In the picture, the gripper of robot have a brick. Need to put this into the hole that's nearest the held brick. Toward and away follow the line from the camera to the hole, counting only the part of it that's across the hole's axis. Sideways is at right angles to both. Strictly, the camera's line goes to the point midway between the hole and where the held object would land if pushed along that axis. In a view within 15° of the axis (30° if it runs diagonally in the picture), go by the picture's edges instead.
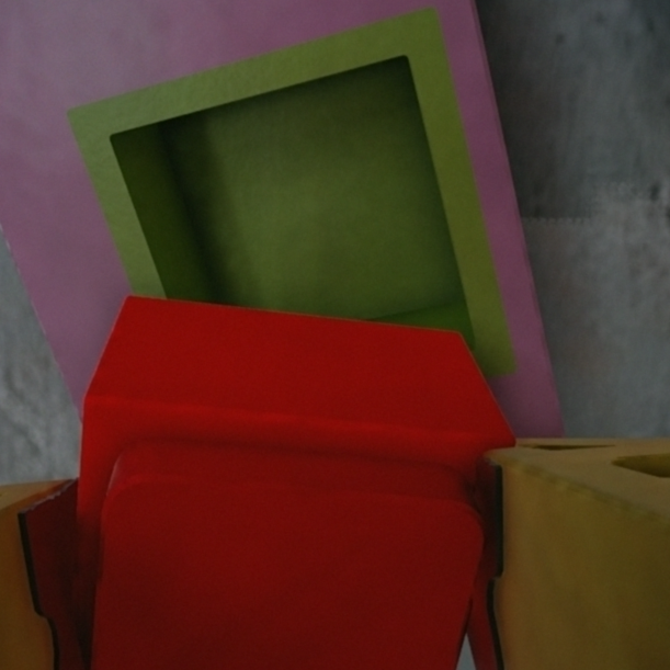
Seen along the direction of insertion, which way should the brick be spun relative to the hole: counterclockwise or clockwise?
It should be spun counterclockwise.
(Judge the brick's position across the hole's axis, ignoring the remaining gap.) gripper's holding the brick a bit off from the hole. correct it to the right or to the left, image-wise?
to the left
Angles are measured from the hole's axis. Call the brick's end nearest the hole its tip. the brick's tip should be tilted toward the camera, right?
yes
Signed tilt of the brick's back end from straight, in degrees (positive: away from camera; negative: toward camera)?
-5°
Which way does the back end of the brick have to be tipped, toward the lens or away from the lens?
Away from the lens
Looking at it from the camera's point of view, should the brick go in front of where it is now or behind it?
front
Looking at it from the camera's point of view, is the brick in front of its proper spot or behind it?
behind
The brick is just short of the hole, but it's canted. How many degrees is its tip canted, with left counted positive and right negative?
+11°
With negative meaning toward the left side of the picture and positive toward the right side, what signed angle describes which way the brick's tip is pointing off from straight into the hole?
-11°
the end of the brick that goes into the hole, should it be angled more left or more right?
right
